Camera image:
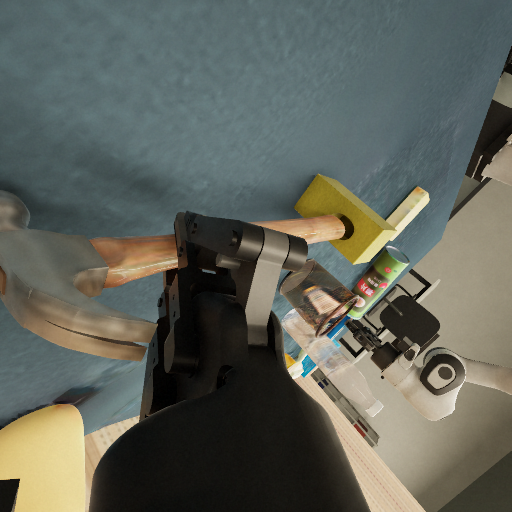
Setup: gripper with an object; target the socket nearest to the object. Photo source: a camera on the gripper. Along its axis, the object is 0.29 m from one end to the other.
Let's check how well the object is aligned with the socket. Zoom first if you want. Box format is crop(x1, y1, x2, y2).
crop(280, 160, 390, 270)
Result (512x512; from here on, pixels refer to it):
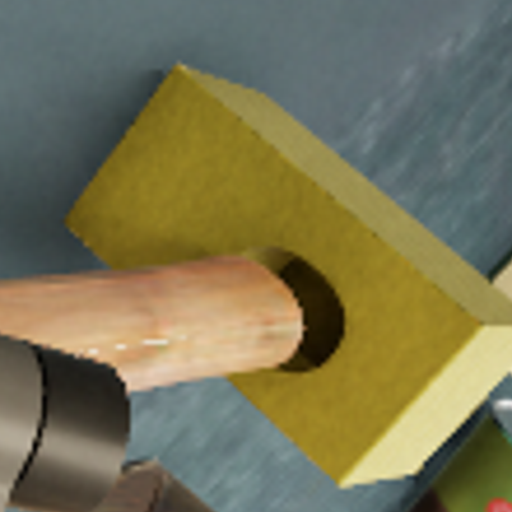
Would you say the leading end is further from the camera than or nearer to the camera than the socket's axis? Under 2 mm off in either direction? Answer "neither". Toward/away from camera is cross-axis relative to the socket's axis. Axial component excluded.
further
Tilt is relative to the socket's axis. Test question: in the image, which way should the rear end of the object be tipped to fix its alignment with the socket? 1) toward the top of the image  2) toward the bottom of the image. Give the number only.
1
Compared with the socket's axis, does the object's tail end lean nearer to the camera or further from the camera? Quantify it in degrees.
further, 1°
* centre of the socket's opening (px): (279, 309)
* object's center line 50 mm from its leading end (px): (141, 327)
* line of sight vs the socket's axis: 23°
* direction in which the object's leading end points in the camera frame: [0.62, -0.14, 0.77]
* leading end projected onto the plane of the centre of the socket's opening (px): (262, 310)
